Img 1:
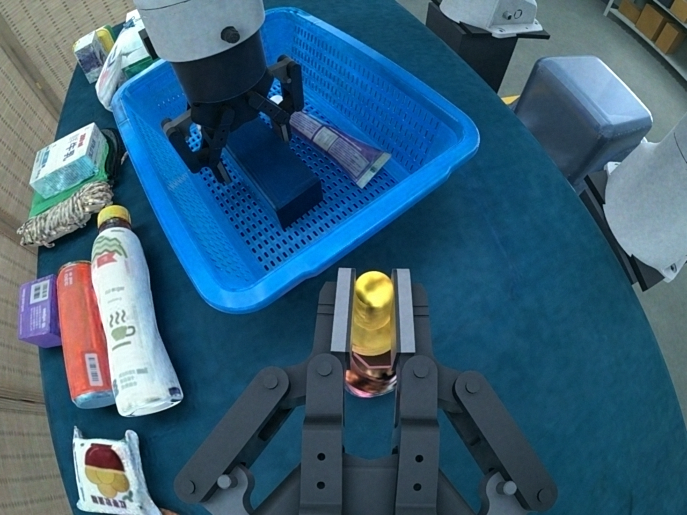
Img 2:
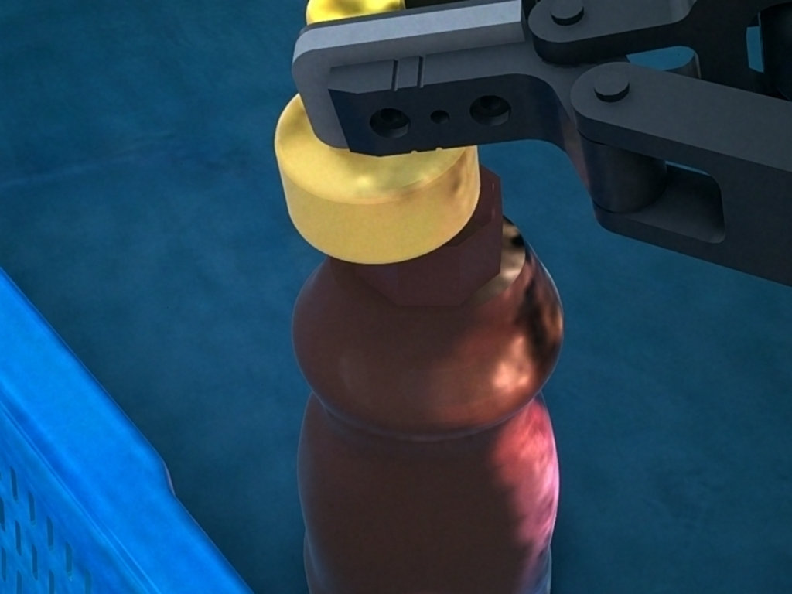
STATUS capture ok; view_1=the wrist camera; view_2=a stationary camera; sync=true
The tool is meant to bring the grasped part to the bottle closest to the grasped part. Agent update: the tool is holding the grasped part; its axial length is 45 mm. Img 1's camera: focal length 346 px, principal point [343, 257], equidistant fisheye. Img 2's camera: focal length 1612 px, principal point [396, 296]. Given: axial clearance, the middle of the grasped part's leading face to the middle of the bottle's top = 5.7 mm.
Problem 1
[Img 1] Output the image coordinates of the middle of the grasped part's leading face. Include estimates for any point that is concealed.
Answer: [370, 322]

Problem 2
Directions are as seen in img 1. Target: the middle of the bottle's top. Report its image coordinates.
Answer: [379, 340]

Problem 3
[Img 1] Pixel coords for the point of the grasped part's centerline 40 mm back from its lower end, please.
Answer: [373, 293]

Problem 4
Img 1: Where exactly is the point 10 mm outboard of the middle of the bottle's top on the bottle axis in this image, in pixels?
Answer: [381, 337]

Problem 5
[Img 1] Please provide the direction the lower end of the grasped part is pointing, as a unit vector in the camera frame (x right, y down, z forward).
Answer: [0.03, 0.48, 0.88]

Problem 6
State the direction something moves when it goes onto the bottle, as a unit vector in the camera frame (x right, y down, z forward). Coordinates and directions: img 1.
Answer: [0.02, 0.39, 0.92]

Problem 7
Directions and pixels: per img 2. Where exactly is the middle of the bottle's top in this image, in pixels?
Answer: [429, 198]

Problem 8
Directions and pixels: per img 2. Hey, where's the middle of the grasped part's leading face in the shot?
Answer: [384, 197]

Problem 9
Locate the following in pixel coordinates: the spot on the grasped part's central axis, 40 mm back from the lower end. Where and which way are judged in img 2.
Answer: [358, 27]

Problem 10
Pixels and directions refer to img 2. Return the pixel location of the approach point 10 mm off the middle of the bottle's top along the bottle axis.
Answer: [429, 159]

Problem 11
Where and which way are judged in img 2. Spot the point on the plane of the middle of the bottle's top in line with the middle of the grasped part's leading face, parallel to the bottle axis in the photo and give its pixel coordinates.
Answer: [384, 218]

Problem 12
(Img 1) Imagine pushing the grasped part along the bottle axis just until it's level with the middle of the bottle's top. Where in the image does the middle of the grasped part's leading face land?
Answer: [369, 325]

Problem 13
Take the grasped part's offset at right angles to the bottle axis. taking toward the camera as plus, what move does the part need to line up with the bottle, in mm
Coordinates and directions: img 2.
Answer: -5 mm

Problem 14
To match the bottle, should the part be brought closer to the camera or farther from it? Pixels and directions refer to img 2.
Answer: Farther

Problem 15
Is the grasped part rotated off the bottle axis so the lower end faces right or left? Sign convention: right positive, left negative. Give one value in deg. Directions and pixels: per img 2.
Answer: 5

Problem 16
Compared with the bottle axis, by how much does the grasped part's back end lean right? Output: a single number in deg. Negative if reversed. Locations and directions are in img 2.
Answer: -5

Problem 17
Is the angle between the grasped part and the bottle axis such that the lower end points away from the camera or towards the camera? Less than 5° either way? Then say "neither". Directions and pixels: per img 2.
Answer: neither

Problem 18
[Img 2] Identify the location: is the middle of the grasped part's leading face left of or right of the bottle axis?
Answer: Left

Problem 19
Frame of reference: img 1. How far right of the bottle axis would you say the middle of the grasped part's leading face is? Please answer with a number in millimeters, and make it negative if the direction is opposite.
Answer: -5

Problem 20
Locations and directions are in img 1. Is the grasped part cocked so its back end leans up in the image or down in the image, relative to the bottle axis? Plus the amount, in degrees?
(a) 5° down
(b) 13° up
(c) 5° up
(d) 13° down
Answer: c

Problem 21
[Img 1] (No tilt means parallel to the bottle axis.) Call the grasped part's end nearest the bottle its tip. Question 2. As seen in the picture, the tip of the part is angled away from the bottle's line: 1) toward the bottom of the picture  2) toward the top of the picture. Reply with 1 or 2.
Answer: 1
